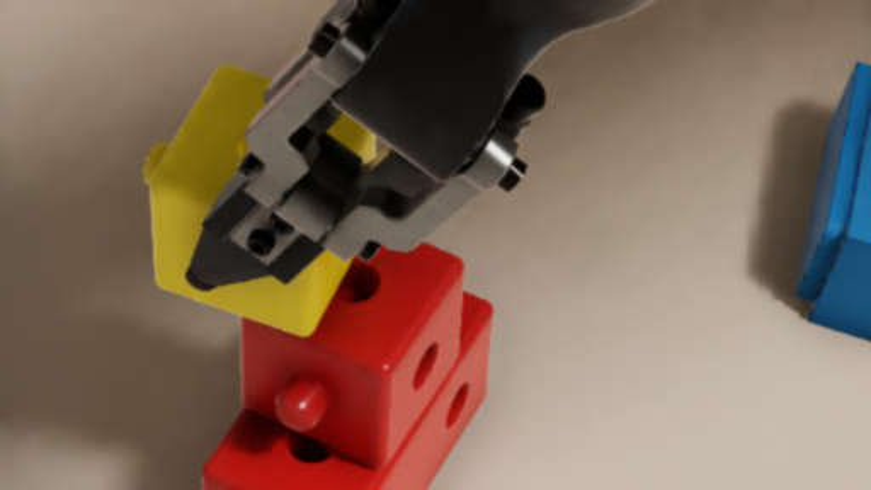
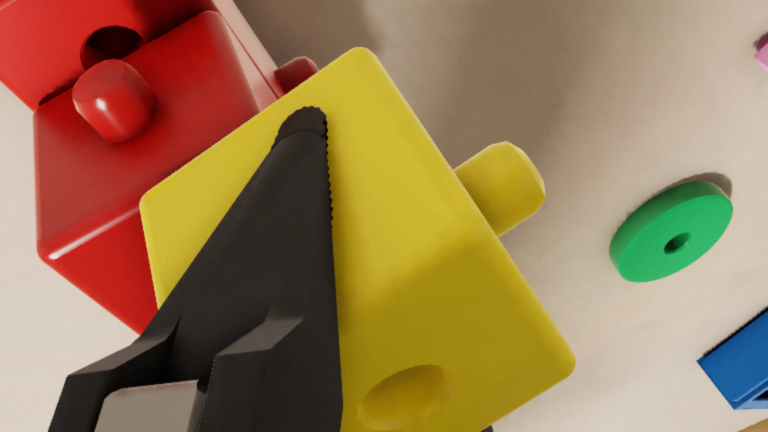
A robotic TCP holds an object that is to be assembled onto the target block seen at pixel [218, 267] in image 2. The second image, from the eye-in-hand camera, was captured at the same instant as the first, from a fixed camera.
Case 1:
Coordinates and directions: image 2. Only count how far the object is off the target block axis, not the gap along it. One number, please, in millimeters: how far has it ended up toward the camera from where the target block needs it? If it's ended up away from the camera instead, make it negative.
+8.9 mm
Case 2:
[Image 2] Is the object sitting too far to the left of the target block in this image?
No
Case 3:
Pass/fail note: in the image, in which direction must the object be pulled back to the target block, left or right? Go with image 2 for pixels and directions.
Left
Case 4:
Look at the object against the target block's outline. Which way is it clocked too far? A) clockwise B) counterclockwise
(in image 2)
B
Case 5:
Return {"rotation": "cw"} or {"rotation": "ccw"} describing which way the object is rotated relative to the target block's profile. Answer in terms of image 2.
{"rotation": "ccw"}
